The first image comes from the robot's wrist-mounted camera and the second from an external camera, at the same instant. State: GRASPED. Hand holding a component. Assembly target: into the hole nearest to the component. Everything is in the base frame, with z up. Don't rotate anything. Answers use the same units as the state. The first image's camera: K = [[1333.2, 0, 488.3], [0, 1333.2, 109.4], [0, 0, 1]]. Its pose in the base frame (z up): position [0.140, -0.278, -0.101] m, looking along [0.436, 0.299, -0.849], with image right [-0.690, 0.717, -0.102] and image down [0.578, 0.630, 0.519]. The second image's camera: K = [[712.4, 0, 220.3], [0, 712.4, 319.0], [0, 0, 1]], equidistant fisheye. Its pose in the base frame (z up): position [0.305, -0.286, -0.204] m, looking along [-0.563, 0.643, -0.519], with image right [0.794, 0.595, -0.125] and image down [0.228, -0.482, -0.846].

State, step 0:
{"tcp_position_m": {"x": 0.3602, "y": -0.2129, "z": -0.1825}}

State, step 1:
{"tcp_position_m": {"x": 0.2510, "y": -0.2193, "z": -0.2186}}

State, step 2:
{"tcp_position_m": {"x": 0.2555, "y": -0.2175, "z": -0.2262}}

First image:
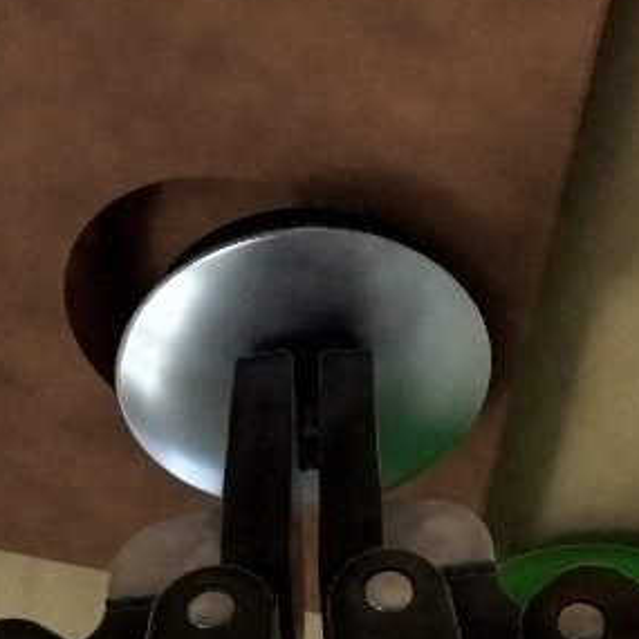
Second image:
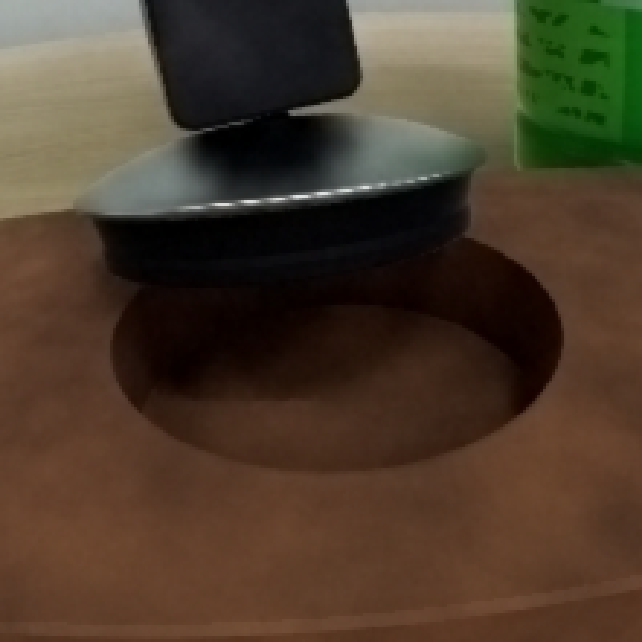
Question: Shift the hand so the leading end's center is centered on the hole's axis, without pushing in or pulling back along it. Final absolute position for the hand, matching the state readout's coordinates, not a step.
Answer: {"x": 0.2656, "y": -0.2238, "z": -0.2262}
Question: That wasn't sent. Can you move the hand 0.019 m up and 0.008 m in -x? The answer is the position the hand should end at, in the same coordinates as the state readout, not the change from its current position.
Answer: {"x": 0.2475, "y": -0.2175, "z": -0.2072}
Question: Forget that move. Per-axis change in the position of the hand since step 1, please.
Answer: {"x": 0.0045, "y": 0.0018, "z": -0.0076}
